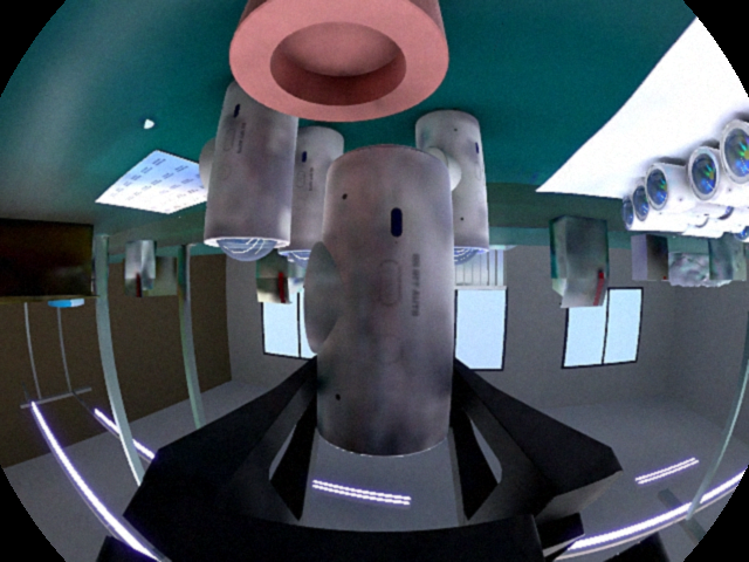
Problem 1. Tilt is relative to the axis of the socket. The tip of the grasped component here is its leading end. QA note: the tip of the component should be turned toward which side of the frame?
Left
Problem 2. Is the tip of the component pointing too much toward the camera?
No
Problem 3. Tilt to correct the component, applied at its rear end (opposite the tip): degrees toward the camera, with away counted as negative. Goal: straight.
-7°
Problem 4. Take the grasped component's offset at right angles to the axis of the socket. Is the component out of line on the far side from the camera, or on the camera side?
On the far side from the camera, 24 mm.
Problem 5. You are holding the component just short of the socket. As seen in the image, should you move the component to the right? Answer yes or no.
No
